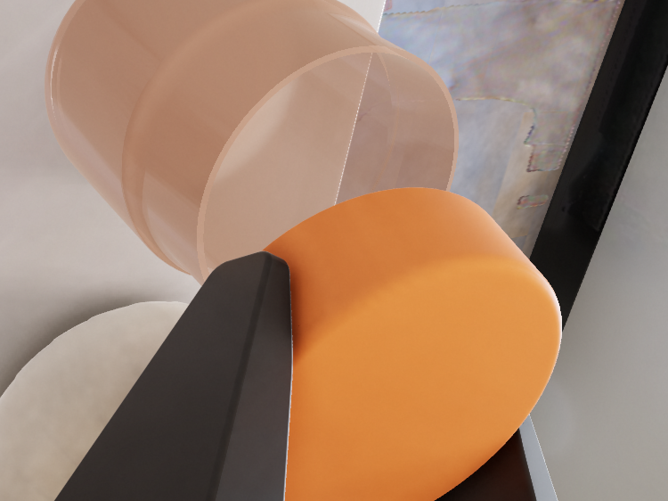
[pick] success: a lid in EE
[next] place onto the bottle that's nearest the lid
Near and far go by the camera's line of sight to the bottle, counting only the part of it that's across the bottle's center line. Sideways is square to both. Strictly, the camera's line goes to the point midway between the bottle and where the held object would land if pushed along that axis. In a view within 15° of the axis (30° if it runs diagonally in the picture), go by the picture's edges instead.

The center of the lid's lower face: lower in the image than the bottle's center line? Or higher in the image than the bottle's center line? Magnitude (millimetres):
Lower, 14.3 mm
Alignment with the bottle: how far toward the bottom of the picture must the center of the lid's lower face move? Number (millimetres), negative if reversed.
-14.3
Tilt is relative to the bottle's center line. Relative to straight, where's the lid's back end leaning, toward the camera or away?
It's leaning toward the camera.
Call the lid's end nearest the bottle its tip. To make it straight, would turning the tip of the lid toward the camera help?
Yes
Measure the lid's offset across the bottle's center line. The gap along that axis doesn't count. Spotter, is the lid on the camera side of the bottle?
No
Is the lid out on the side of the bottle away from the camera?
Yes
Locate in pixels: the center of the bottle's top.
(342, 195)
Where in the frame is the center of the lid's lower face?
(361, 331)
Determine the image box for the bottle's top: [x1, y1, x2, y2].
[196, 44, 459, 329]
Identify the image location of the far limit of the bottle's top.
(410, 260)
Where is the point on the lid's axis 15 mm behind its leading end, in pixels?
(404, 398)
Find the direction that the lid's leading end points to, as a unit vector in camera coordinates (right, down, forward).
[-0.49, -0.52, 0.70]
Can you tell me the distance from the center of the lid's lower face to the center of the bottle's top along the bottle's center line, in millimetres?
6.7 mm
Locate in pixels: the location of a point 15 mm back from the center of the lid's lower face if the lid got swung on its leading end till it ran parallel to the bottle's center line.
(421, 385)
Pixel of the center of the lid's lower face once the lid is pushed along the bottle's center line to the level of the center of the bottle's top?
(337, 309)
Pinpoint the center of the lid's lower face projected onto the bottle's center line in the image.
(368, 215)
